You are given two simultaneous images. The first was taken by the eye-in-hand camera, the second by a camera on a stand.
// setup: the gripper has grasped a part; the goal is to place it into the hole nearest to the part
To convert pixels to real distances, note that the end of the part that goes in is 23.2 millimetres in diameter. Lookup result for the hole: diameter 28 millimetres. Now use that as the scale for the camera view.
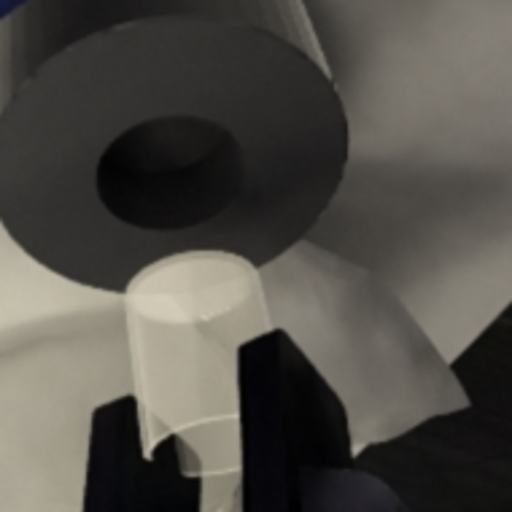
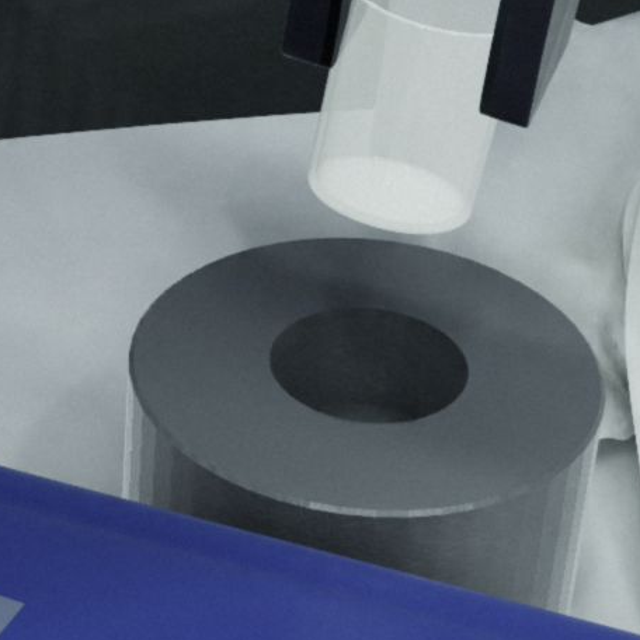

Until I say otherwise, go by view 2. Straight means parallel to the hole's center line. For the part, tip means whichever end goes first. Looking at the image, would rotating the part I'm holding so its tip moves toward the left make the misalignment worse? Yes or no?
Yes

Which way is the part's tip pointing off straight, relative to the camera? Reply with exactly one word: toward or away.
toward

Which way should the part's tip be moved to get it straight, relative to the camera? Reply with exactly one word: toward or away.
away
